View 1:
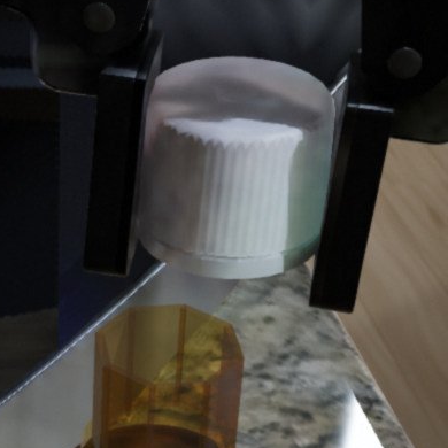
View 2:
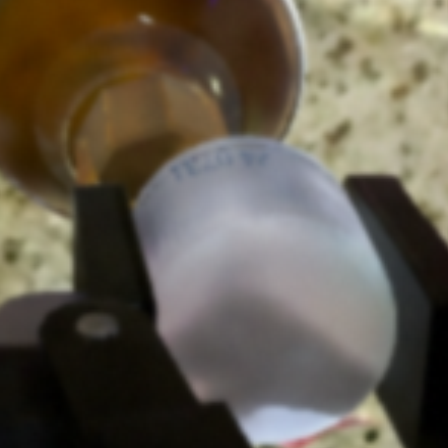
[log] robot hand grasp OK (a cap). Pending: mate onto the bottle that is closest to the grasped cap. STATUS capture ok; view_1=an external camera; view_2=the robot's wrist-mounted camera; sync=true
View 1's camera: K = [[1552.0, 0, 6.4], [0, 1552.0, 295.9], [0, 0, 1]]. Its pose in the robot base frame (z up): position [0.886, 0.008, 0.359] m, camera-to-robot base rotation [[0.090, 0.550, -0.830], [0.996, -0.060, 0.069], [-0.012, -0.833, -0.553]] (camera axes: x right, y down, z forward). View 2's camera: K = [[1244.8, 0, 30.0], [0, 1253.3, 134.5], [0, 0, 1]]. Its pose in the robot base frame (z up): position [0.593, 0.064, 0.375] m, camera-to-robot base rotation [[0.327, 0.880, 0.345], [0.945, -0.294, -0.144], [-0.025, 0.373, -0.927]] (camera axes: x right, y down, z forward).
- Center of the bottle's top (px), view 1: (168, 344)
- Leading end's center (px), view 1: (229, 230)
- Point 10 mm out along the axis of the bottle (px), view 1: (171, 295)
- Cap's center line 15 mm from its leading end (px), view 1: (233, 148)
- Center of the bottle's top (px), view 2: (163, 202)
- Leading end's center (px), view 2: (240, 244)
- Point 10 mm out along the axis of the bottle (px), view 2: (169, 232)
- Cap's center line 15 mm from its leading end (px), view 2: (254, 299)
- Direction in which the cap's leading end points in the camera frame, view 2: [0.04, -0.36, 0.93]
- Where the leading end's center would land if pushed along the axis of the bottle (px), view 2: (221, 178)
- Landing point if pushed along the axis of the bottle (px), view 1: (220, 337)

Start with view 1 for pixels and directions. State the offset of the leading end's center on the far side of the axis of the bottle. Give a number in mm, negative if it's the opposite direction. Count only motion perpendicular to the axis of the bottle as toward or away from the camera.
+3.2

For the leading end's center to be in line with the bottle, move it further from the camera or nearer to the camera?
Nearer
